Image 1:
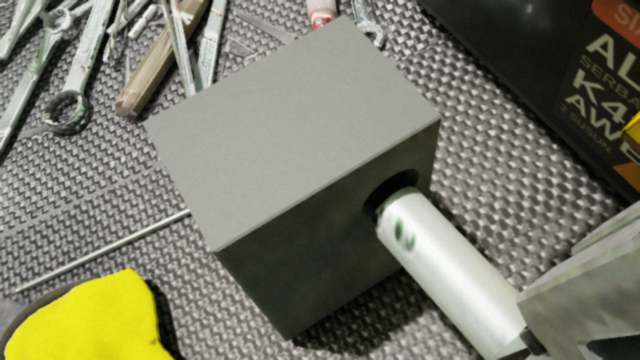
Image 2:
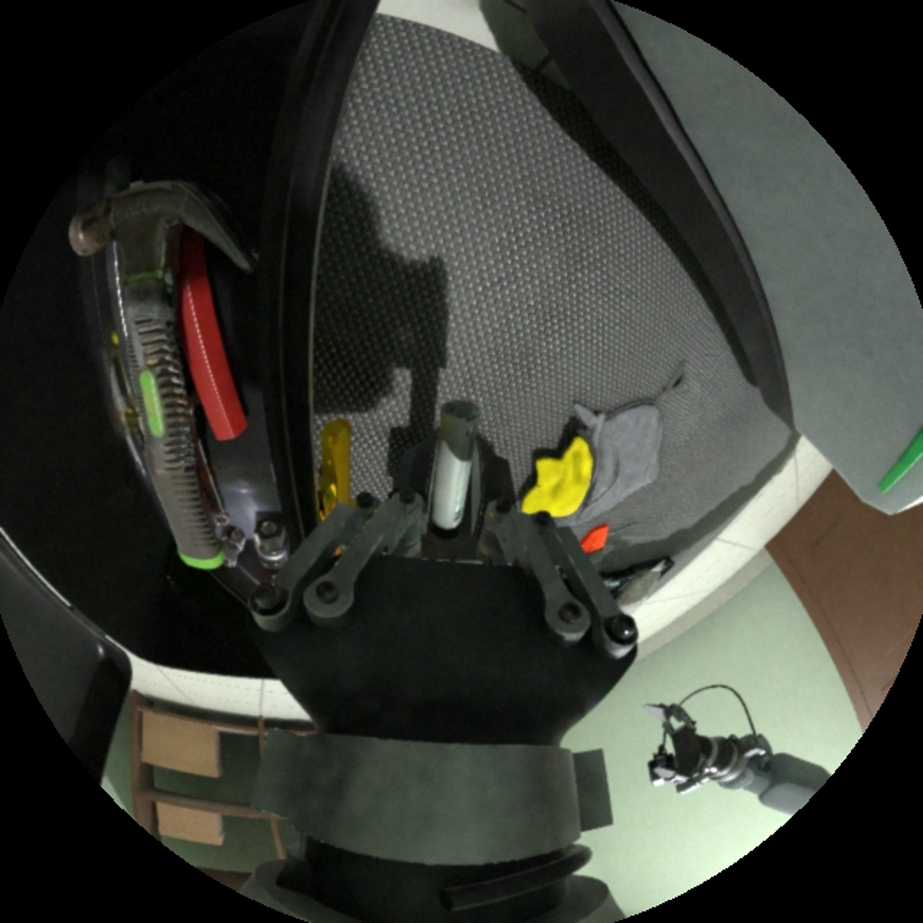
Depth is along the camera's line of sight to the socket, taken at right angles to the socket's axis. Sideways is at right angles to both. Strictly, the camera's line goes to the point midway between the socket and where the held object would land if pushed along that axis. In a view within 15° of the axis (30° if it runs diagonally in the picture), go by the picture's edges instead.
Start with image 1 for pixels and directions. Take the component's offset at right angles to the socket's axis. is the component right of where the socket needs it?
no
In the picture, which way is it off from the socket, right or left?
left
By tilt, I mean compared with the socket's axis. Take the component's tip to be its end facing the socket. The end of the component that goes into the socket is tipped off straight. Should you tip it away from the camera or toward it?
away
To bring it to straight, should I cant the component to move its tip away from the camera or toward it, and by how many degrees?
Tip away from the camera, 3°
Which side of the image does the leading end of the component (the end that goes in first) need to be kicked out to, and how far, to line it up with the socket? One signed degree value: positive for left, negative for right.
-5°
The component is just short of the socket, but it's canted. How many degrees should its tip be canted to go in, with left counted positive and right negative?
-5°
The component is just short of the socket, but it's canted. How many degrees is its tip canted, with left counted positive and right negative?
+5°
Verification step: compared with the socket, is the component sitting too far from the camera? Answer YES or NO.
YES
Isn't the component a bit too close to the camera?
No
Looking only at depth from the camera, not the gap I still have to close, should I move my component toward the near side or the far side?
Toward the near side.
